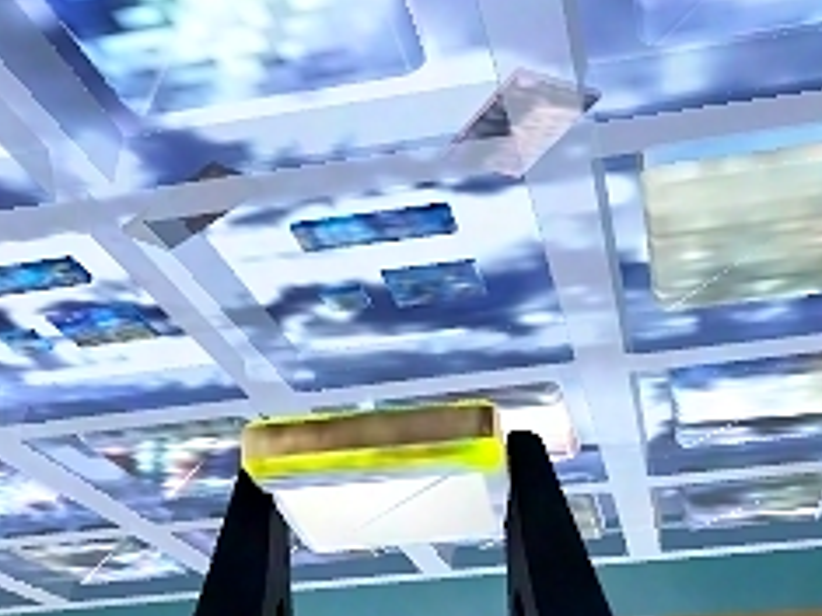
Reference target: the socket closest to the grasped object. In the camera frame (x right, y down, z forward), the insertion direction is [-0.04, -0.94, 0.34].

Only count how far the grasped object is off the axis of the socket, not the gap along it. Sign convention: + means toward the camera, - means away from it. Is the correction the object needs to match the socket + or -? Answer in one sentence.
The correction is +.
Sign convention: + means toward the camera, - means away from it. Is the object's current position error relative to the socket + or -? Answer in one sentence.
The error is -.
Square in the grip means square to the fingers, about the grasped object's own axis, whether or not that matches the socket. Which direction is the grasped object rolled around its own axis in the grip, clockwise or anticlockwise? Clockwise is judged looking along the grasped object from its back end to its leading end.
anticlockwise
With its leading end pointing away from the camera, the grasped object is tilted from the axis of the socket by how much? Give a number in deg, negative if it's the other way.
2
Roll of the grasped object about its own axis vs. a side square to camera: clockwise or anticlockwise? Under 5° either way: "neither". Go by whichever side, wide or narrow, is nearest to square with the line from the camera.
anticlockwise
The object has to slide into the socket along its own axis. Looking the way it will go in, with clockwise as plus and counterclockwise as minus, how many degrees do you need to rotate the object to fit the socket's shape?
-5°
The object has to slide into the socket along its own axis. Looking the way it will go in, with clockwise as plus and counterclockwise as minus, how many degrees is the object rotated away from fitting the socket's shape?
+5°
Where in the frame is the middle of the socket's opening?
(388, 301)
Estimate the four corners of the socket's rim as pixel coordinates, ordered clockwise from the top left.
(143, 221), (523, 167), (576, 361), (295, 393)
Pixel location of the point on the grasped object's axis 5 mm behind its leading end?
(392, 504)
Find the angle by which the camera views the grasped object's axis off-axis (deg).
70°
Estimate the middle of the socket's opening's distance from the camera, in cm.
13.8 cm
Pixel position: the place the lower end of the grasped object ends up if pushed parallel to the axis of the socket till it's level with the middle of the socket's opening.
(388, 332)
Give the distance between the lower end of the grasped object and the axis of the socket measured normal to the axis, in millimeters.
8 mm
